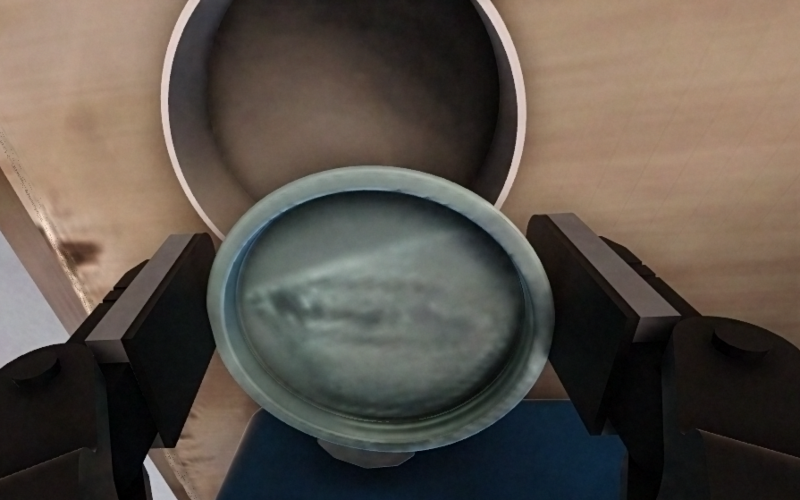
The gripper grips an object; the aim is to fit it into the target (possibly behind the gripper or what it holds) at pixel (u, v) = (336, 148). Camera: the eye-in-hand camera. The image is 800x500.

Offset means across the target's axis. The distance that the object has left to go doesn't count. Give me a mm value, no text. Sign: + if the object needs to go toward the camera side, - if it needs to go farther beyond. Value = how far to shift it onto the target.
31.7
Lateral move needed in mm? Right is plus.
-13.0 mm
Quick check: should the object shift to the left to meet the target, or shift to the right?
It should shift to the left.
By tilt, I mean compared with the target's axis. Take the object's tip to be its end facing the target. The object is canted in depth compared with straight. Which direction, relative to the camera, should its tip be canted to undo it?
Toward the camera
